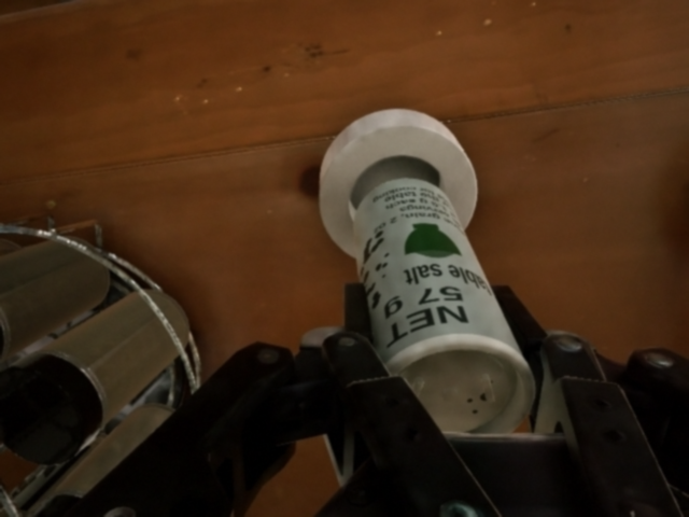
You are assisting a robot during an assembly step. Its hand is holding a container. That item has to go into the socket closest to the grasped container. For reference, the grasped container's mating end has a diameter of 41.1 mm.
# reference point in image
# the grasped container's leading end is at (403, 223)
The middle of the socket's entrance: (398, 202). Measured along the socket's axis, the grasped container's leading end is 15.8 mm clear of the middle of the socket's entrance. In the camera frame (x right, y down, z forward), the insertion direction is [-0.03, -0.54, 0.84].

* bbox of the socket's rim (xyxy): [348, 155, 447, 244]
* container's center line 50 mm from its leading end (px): (422, 296)
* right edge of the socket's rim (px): (446, 188)
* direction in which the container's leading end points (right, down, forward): [-0.03, -0.53, 0.85]
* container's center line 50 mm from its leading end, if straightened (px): (423, 297)
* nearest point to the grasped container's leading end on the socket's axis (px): (403, 219)
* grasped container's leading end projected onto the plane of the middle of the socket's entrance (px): (398, 206)
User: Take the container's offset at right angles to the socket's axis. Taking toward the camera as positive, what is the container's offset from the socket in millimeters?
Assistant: -1.8 mm
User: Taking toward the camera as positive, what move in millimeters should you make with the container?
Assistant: 1.8 mm
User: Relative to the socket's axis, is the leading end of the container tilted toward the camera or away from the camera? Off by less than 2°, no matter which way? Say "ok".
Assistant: ok
